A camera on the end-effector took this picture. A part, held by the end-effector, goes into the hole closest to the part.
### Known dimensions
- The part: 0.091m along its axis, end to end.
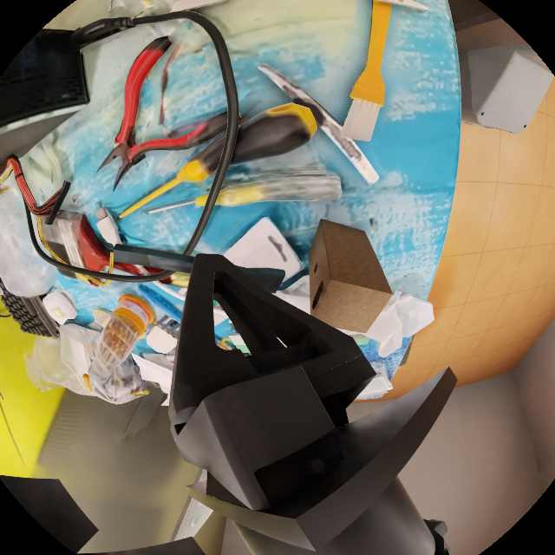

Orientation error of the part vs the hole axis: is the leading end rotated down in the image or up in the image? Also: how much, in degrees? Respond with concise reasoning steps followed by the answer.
Leading end at (279, 281)
50 mm back along its center line: (192, 268)
If it were straight, that would be at (196, 263)
The difference has a component of 5.5 px down in the image
At about 1.83 px/mm, that's 5.5 / 1.83 = 3.0 mm
Its tail end leans asin(3.0 / 50) = 3° that way, so its leading end points up in the image
Answer: up, 3°

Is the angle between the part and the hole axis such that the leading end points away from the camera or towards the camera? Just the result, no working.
away

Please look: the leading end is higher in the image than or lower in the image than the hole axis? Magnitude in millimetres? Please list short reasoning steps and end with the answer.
Leading end at (279, 281), hole at (317, 295)
Gap along the axis ≈ 24.5 mm
Pushed straight in, it lands at (319, 290)
Its miss has a component of 5.3 px up in the image
Scale that way ≈ 1.67 px/mm
Offset = 5.3 / 1.67 = 3.2 mm
Answer: higher, 3.2 mm
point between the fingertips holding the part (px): (207, 264)
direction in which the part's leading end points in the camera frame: [0.87, 0.15, 0.47]
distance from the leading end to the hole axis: 4.0 mm
